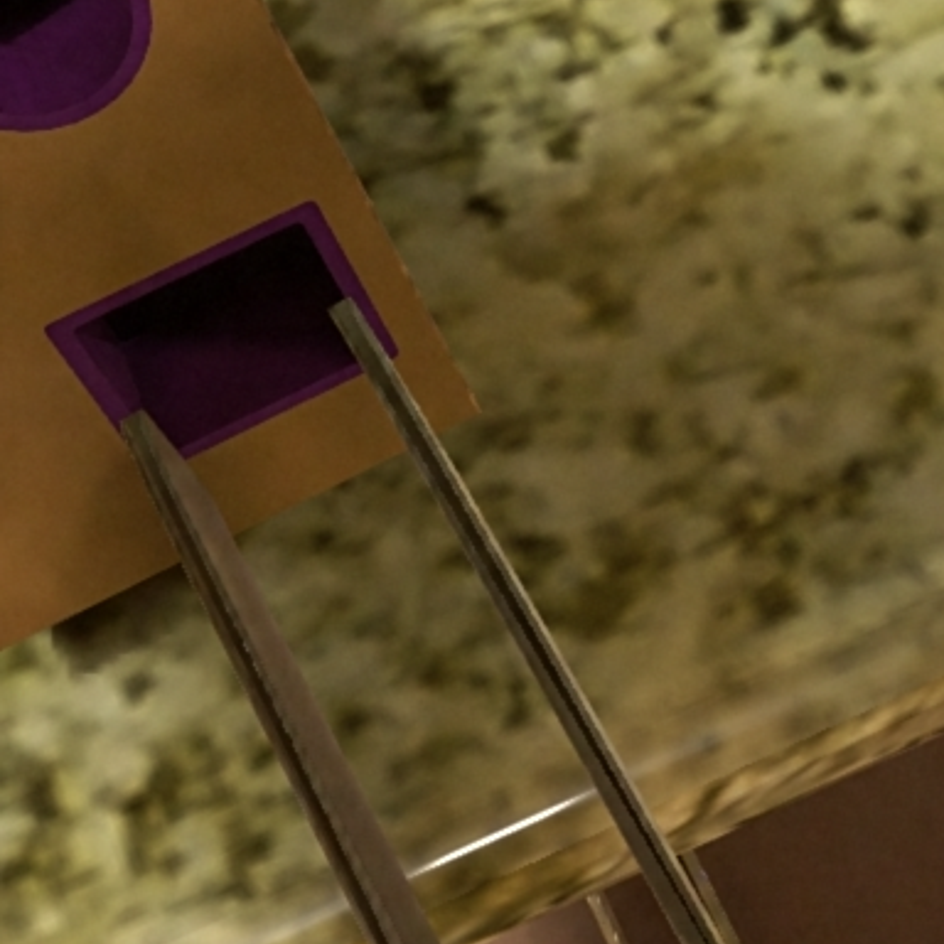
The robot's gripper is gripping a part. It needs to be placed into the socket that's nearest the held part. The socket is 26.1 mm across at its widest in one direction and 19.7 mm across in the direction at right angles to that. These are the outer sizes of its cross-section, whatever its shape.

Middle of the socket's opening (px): [229, 341]
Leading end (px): [267, 404]
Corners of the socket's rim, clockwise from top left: [70, 329], [300, 220], [376, 352], [162, 457]
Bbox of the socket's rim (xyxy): [70, 220, 376, 457]
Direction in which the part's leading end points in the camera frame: [-0.50, -0.72, 0.48]
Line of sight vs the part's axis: 45.5°
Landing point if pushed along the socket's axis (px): [210, 268]
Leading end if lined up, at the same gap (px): [286, 478]
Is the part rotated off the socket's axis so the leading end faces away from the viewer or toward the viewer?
Toward
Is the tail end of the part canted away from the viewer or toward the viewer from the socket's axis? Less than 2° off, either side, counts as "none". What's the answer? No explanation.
Away
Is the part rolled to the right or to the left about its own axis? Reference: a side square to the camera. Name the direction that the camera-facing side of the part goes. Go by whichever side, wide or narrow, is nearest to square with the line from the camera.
Left
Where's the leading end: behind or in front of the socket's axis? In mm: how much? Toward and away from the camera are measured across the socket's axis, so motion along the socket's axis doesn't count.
10 mm in front
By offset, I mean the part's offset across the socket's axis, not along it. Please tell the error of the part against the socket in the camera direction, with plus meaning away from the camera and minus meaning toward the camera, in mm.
-10 mm
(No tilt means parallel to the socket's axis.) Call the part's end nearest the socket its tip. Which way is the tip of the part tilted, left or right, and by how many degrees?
Left, 3.7 degrees
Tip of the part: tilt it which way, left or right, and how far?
3.7° to the right
